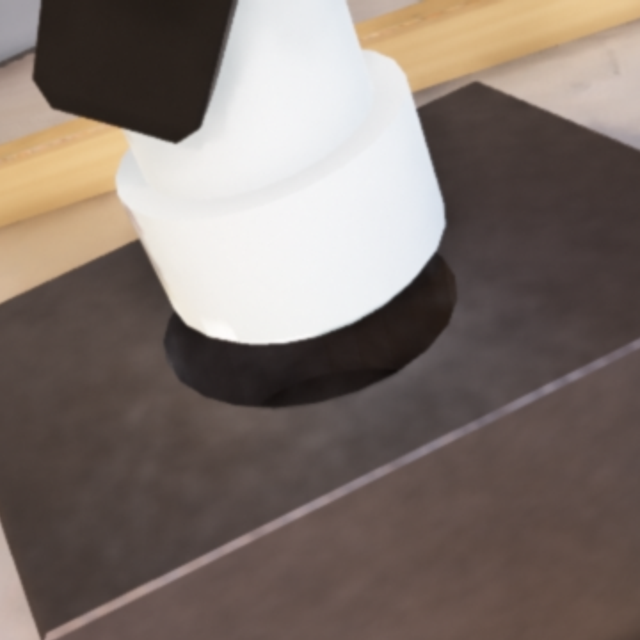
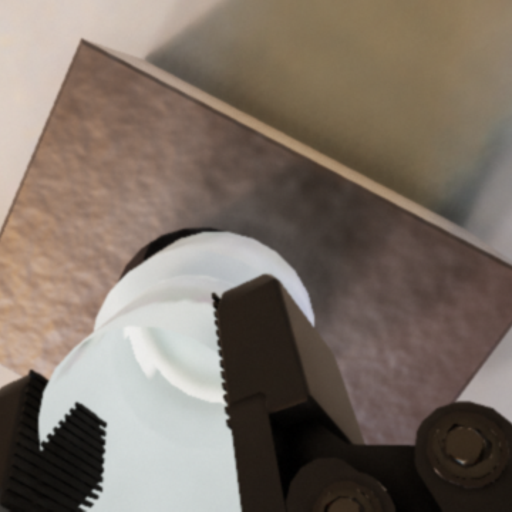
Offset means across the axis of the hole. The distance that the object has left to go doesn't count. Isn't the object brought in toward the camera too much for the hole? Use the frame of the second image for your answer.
Yes
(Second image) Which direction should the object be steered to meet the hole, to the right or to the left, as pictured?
It should be steered to the left.
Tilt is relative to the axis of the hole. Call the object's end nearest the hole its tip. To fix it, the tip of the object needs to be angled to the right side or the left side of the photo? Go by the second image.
It needs to be angled to the left side.
